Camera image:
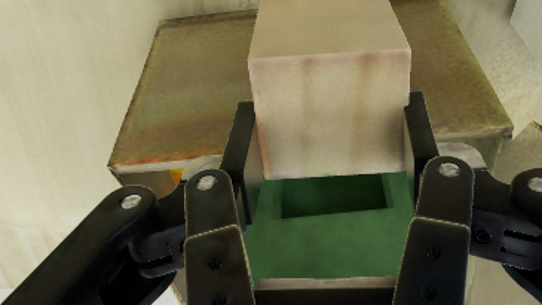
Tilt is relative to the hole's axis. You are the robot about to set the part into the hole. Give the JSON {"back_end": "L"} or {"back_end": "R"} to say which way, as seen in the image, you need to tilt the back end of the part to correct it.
{"back_end": "L"}
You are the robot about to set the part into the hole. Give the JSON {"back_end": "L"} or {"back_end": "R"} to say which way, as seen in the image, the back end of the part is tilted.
{"back_end": "R"}
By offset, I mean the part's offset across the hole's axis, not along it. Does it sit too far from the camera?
No.
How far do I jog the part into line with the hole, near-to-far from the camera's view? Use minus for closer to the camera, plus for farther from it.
+11.9 mm
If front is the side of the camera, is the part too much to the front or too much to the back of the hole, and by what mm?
Too much to the front, 11.9 mm.
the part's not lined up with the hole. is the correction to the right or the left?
to the left
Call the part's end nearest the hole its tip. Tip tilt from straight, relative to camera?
8° toward the camera.
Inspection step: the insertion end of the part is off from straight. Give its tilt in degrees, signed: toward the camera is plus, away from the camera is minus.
8°
